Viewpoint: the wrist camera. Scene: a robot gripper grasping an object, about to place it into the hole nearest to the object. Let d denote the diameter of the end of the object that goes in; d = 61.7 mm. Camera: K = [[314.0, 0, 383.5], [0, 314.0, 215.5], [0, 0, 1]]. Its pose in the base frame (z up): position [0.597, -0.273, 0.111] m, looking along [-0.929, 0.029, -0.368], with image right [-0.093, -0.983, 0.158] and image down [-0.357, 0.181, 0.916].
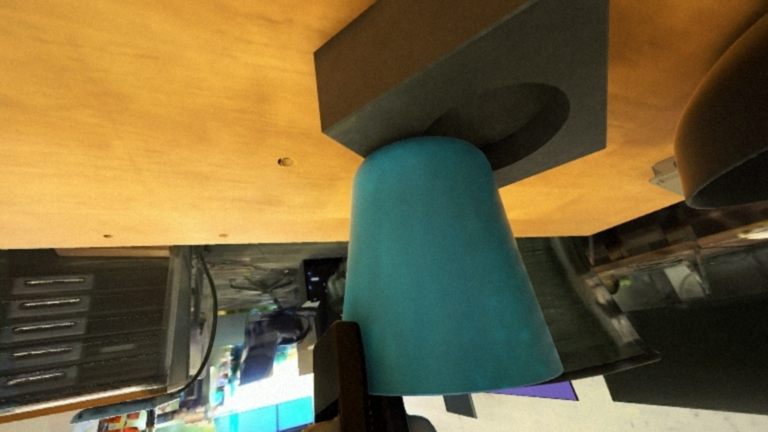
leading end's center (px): x=418, y=167
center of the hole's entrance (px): x=488, y=140
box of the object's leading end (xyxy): [358, 133, 480, 191]
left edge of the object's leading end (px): x=362, y=180
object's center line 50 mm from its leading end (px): x=432, y=279
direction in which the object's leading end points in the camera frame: [-0.08, -0.94, 0.33]
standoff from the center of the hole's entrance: 0.28 cm
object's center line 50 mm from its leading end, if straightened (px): x=443, y=277
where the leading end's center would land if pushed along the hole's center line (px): x=417, y=162

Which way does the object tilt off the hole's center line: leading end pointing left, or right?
right

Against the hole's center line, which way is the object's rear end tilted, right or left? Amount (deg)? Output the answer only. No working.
left, 5 degrees

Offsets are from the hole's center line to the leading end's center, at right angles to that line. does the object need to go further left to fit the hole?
no

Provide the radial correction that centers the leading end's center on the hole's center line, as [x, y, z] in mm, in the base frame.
[7.2, -31.0, 0.0]

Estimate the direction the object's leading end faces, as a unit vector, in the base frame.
[0.04, -0.09, -1.00]

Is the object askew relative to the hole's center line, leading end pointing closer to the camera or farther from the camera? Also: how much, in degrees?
closer, 1 degree
